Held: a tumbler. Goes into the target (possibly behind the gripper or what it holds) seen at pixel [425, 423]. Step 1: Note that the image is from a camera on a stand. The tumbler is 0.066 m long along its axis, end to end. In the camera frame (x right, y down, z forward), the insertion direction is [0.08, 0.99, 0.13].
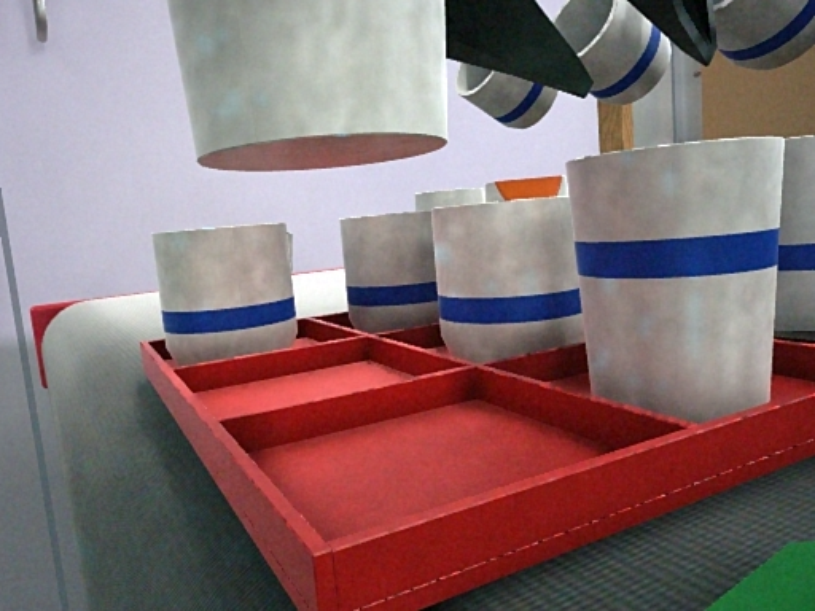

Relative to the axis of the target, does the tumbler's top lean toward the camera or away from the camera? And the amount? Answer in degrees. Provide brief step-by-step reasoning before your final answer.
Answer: If it were straight, the tumbler would be seen about 96° from end-on
It's seen about 97° from end-on
Its top leans 97 - 96 = 1° away from the camera, so its leading end points toward the camera
=> Away, 1 degree
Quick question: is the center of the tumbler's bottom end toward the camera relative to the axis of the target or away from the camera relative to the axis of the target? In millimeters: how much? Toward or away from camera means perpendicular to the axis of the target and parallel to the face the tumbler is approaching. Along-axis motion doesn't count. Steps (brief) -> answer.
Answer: Leading end at (324, 155), target at (425, 423)
Gap along the axis ≈ 57.1 mm
Pushed straight in, it lands at (355, 461)
Its miss has a component of 30.3 px toward the camera
Scale that way ≈ 1.61 px/mm
Offset = 30.3 / 1.61 = 18.8 mm
=> Toward, 18.8 mm
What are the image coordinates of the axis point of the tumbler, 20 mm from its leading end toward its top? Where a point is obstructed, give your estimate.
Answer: (313, 40)
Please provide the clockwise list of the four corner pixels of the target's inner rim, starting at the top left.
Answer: (216, 420), (474, 366), (689, 427), (324, 542)
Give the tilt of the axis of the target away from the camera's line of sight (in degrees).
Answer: 72 degrees
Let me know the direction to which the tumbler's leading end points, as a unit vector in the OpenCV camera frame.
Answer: [0.09, 0.99, 0.11]
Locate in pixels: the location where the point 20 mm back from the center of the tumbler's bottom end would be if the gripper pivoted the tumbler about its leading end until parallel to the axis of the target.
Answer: (313, 39)
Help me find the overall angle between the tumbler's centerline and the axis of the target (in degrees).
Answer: 1 degree
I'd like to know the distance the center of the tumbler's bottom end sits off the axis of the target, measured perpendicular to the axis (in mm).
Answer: 24.1 mm
